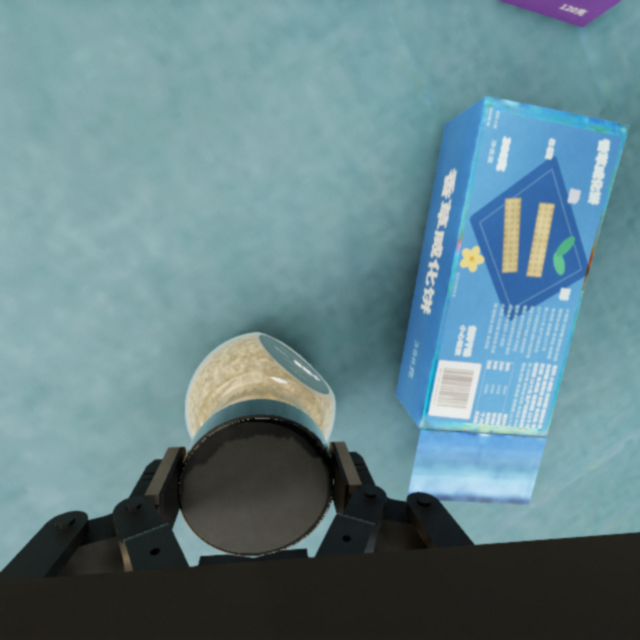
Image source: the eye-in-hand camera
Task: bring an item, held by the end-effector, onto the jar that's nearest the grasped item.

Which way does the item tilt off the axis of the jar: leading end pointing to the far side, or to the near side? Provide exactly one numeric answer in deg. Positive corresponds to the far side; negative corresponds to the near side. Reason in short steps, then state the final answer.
If it were straight, the item would be seen about 32° from end-on
It's seen about 31° from end-on
Its back end leans 32 - 31 = 1° to the near side, so its leading end points to the far side
=> 1
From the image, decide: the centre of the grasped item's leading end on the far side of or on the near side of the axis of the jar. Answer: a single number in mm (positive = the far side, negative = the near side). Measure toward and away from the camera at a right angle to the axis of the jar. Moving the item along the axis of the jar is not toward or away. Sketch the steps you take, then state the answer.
Leading end at (259, 464), jar at (259, 448)
Gap along the axis ≈ 25.0 mm
Pushed straight on, it lands at (261, 438)
Its miss has a component of 10.3 px to the near side
Scale that way ≈ 1.72 px/mm
Offset = 10.3 / 1.72 = 6.0 mm
=> -6.0
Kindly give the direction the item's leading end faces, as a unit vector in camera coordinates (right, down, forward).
[-0.13, -0.18, 0.97]
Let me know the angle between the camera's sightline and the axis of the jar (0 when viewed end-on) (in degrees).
30°
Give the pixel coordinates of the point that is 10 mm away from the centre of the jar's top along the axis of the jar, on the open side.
(258, 458)
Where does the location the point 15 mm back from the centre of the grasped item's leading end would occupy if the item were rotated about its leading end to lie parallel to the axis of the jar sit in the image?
(258, 484)
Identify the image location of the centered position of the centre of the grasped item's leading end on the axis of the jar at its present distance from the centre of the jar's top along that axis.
(257, 476)
